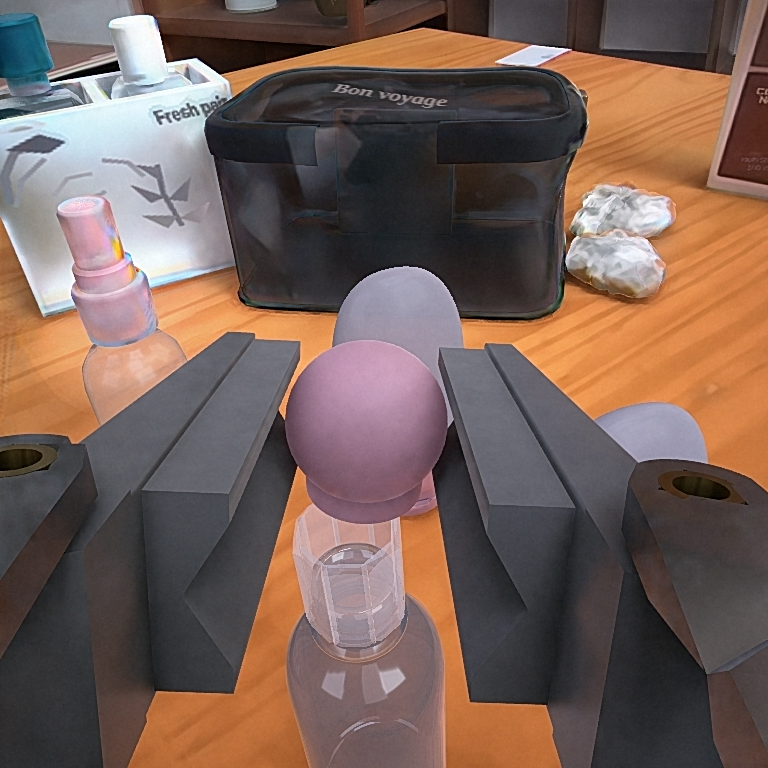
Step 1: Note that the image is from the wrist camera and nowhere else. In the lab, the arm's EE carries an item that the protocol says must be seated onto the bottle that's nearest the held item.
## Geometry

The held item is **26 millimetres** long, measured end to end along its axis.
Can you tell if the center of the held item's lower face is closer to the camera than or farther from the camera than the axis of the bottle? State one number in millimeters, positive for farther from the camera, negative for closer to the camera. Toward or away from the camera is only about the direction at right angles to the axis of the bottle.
4.6
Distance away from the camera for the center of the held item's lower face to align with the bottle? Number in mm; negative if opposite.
-4.6
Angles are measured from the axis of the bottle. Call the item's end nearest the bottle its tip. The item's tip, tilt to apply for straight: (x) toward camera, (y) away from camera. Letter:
y
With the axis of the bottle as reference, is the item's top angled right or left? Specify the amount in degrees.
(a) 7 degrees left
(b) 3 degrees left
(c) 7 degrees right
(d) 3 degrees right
c
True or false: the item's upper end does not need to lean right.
true
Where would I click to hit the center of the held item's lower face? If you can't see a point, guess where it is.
(364, 483)
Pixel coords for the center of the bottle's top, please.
(346, 527)
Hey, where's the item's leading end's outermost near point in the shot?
(370, 525)
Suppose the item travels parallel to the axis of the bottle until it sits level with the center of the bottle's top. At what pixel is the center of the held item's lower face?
(366, 504)
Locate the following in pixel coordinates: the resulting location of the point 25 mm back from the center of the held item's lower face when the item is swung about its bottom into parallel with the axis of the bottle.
(350, 362)
